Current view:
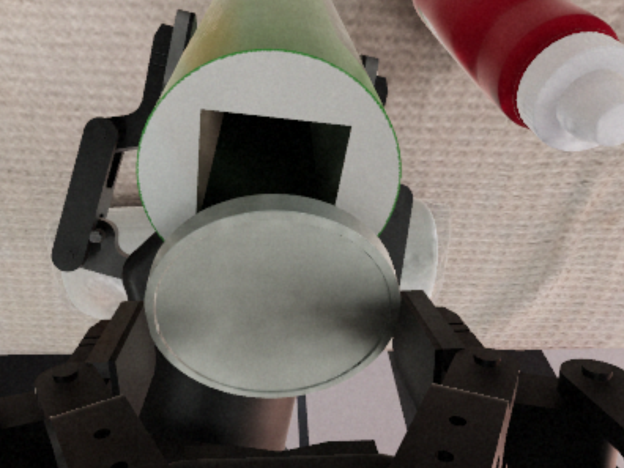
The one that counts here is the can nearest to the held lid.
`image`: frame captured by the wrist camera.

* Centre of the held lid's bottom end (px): (271, 298)
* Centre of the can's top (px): (268, 186)
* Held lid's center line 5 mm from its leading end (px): (272, 310)
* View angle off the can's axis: 28°
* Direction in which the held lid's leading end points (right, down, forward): [0.00, -0.63, 0.78]
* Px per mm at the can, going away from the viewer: 3.6
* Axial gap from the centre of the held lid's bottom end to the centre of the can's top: 3 mm
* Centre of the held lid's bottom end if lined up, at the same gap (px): (268, 191)
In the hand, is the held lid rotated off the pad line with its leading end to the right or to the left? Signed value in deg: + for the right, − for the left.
+1
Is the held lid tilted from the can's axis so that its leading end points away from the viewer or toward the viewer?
Toward
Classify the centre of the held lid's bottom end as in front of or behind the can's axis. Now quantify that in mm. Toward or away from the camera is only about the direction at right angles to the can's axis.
Behind, 34 mm
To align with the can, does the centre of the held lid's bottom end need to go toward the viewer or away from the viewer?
Toward
